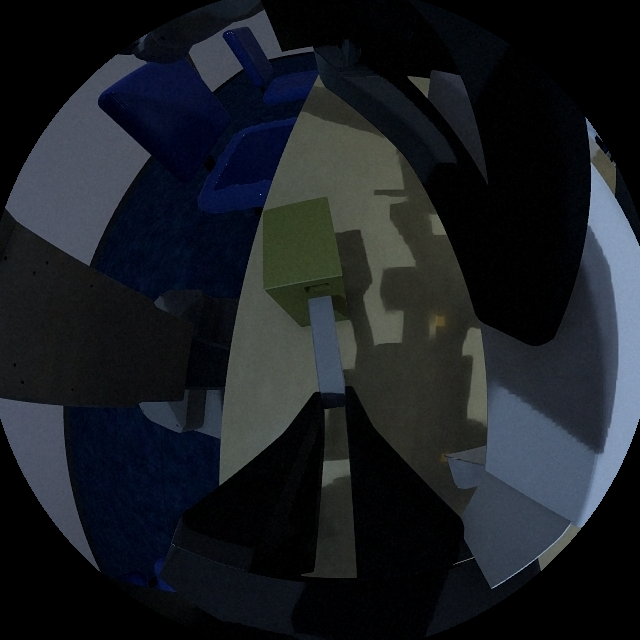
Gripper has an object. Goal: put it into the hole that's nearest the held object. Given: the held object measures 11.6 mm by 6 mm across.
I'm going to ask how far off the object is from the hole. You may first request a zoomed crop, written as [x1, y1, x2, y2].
[230, 260, 370, 400]
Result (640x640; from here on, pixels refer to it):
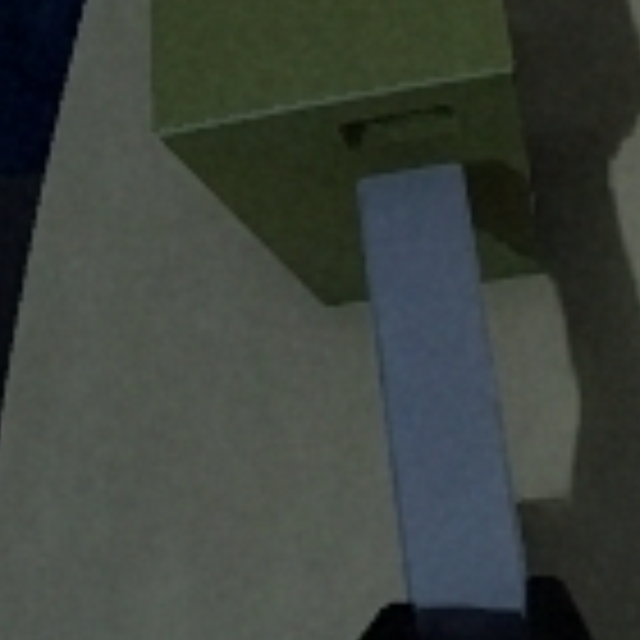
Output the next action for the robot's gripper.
Tilt the object's tail end 7 deg to the far side, pivoting on its leading end. Twist it 3 deg counterclockwise, as seen from its tail end. Move the object 3 mm to the near side. Then slide it straight in.
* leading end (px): (411, 183)
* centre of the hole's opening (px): (399, 127)
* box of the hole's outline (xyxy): [335, 103, 461, 150]
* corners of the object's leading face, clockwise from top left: (355, 179), (461, 161), (465, 186), (364, 203)
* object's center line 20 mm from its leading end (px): (435, 353)
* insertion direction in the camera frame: [-0.12, -0.95, 0.28]
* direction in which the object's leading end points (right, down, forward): [-0.12, -0.91, 0.39]
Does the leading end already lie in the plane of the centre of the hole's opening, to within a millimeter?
no
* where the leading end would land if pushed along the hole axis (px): (405, 137)
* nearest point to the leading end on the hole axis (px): (405, 174)
